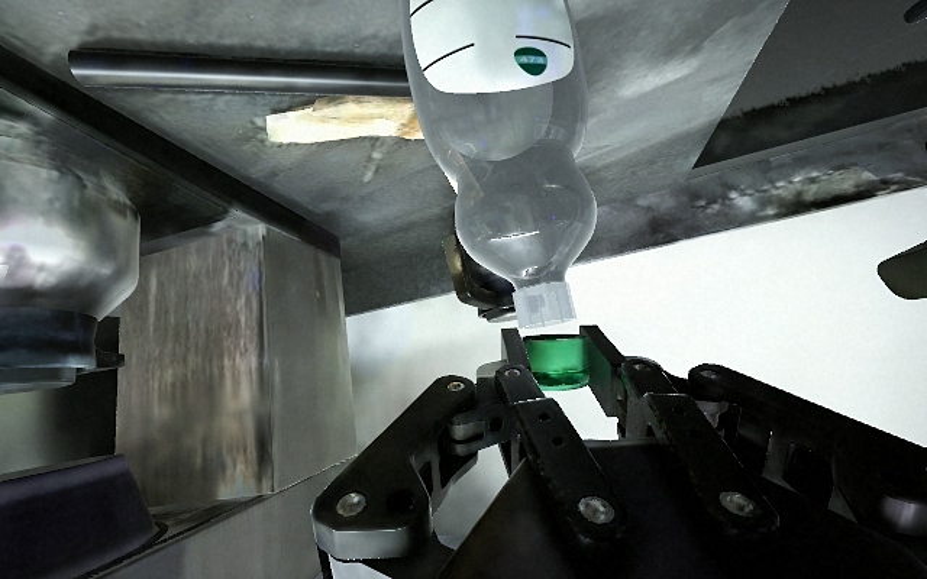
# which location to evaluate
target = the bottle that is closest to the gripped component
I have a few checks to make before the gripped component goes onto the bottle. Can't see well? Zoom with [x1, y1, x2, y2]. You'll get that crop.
[480, 290, 630, 440]
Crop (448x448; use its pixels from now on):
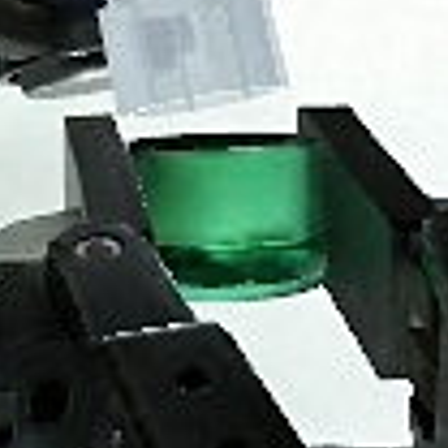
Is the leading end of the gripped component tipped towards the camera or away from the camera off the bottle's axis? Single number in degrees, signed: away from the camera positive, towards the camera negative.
-8
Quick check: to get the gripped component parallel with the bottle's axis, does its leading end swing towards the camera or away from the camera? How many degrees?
Away, 8°
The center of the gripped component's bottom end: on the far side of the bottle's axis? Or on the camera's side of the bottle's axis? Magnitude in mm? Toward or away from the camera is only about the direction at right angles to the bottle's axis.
Hard to tell from this view: somewhere between 22.0 mm to the camera's side and 6.0 mm to the far side. A closer look or another angle would help.
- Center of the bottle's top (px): [204, 103]
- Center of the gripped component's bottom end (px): [210, 140]
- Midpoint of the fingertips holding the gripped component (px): [203, 173]
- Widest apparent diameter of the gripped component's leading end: 217 px
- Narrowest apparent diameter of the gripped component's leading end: 18 px
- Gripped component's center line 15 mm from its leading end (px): [217, 245]
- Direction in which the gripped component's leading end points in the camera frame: [-0.06, -1.00, 0.05]
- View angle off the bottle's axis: 85°
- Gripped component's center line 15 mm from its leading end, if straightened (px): [232, 246]
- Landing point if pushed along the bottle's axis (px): [202, 102]
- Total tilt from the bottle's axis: 11°
